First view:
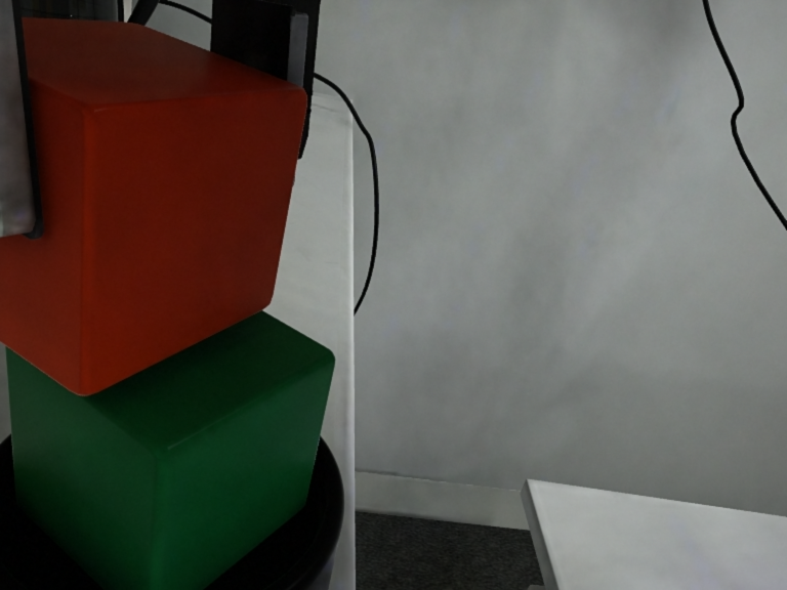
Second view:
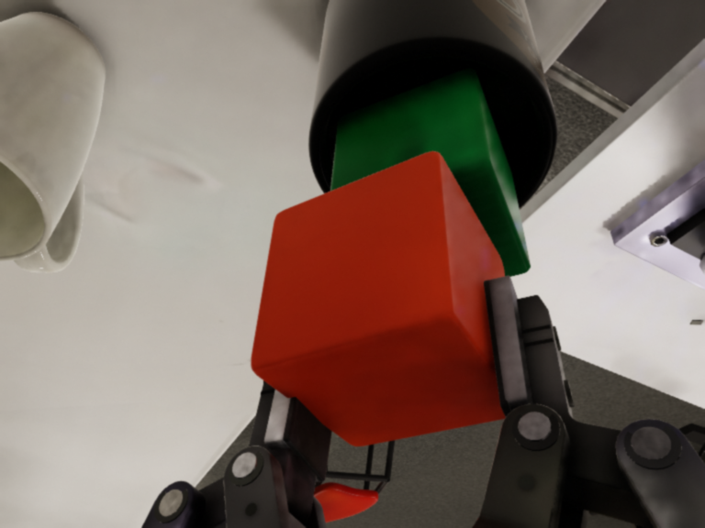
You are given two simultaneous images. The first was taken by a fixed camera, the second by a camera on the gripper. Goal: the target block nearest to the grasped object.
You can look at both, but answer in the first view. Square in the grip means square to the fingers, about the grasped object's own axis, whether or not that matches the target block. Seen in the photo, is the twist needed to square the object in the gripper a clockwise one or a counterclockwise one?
It's a clockwise twist.
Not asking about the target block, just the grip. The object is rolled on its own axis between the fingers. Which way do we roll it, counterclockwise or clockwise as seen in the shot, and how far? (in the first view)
Clockwise, 7°
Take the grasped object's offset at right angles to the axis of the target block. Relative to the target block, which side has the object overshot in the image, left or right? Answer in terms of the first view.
Left
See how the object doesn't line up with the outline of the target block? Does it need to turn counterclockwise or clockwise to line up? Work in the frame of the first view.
clockwise
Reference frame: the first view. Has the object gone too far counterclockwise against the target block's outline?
Yes
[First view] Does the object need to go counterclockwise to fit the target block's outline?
No
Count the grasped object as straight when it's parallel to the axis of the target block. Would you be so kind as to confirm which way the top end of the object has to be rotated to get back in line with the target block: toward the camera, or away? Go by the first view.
Away
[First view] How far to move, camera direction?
7 mm toward the camera.
